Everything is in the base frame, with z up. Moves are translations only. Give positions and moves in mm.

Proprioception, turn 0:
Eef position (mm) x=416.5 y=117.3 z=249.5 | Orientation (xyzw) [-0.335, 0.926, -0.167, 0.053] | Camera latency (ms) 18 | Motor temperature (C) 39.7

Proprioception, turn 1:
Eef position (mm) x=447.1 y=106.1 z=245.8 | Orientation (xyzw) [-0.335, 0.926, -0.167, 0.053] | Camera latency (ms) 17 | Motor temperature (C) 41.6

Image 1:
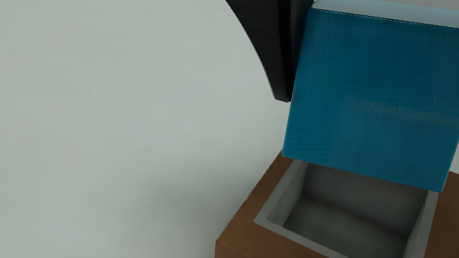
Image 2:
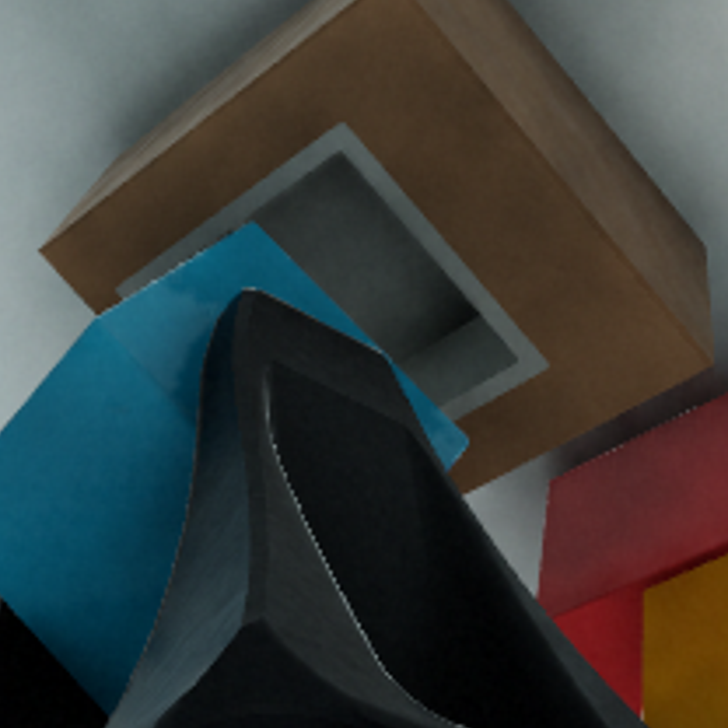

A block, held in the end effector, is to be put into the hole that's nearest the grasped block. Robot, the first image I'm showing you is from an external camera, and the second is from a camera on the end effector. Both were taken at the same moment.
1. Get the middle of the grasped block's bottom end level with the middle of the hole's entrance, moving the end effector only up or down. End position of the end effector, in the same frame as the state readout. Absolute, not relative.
x=447.1 y=106.1 z=223.0

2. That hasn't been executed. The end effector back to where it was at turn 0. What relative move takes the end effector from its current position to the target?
x=-30.6 y=11.2 z=3.7

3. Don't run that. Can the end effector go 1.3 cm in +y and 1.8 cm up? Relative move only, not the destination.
x=0.0 y=13.0 z=18.0
